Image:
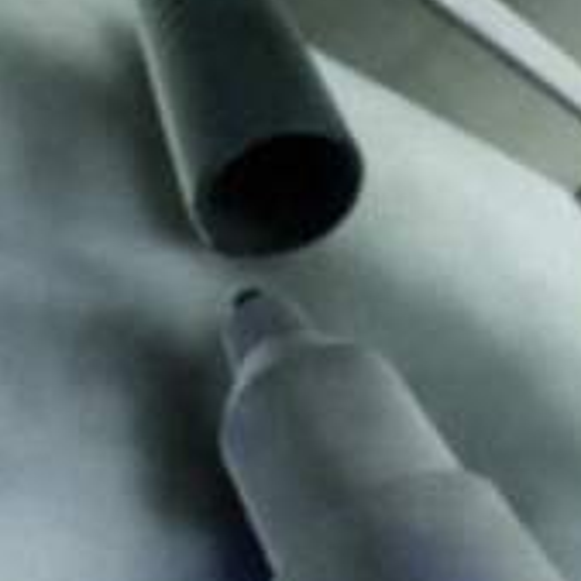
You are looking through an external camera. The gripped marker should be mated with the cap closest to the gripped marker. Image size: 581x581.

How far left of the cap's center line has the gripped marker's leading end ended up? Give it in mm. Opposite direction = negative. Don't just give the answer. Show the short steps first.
Leading end at (247, 298), cap at (283, 196)
Gap along the axis ≈ 8.2 mm
Pushed straight in, it lands at (226, 235)
Its miss has a component of 66.8 px left
Scale that way ≈ 10.42 px/mm
Offset = 66.8 / 10.42 = 6.4 mm
Answer: 6.4
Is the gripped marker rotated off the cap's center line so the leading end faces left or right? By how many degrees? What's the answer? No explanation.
Left, 6 degrees
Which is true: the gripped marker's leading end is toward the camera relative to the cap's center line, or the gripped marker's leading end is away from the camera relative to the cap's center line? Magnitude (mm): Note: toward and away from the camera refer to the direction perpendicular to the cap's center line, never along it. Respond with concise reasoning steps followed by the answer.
Leading end at (247, 298), cap at (283, 196)
Gap along the axis ≈ 8.2 mm
Pushed straight in, it lands at (226, 235)
Its miss has a component of 16.8 px away from the camera
Scale that way ≈ 7.22 px/mm
Offset = 16.8 / 7.22 = 2.3 mm
Answer: Away, 2.3 mm
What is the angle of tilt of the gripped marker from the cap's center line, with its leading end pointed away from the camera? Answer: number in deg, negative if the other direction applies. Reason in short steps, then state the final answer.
If it were straight, the gripped marker would be seen about 51° from end-on
It's seen about 41° from end-on
Its tail end leans 51 - 41 = 10° toward the camera, so its leading end points away from the camera
Answer: 10
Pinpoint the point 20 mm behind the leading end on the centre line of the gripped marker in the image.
(330, 453)
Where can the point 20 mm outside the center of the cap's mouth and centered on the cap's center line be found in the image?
(350, 360)
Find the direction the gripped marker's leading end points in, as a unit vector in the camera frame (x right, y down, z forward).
[-0.44, -0.59, 0.68]
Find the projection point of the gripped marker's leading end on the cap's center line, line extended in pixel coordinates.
(308, 257)
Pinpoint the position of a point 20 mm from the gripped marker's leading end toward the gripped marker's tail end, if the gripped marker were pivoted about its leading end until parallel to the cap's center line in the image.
(313, 486)
